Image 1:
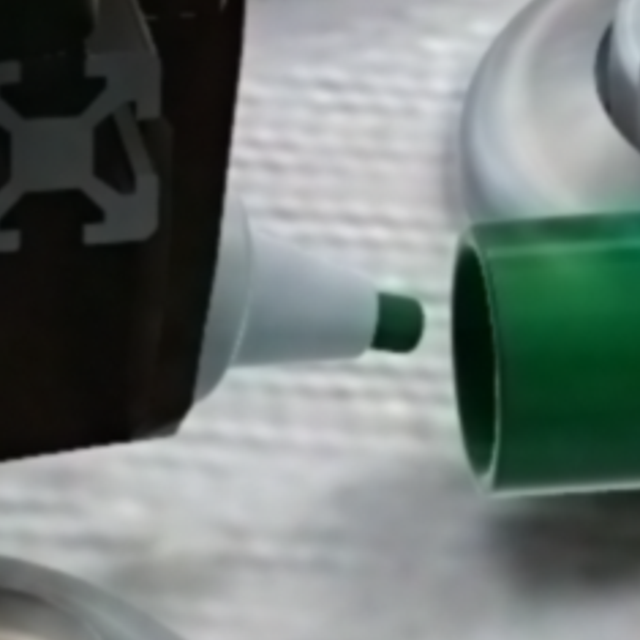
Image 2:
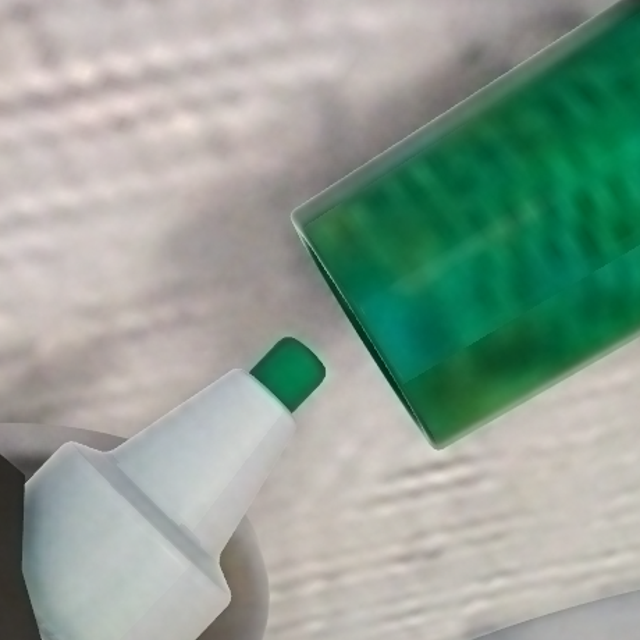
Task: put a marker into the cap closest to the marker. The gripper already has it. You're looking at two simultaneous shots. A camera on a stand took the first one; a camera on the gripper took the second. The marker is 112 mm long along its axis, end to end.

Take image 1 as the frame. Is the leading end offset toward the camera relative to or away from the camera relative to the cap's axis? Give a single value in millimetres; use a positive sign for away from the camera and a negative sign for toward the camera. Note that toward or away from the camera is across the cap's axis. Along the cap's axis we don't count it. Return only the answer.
1
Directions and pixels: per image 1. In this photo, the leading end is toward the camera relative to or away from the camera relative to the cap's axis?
away
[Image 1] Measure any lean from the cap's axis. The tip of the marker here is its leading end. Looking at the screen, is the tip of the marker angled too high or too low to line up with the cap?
Too low
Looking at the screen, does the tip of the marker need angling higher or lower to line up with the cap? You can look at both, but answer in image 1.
Higher
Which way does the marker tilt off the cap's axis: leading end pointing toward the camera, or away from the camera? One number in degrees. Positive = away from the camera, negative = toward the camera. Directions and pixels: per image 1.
13
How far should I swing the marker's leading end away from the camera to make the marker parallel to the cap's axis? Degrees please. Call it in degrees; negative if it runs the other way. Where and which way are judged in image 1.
-13
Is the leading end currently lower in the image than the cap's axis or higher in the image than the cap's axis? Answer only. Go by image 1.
higher
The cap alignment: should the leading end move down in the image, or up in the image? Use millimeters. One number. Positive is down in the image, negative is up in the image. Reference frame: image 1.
2
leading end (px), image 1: (416, 326)
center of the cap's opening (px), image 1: (474, 360)
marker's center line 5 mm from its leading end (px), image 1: (342, 315)
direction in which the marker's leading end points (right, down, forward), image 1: [0.90, 0.14, 0.42]
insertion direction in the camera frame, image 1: [0.98, -0.07, 0.21]
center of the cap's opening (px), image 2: (361, 333)
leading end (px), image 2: (309, 352)
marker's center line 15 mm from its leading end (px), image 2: (135, 534)
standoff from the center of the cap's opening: 3 mm
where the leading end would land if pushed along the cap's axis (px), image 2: (356, 323)
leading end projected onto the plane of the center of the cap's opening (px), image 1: (468, 323)
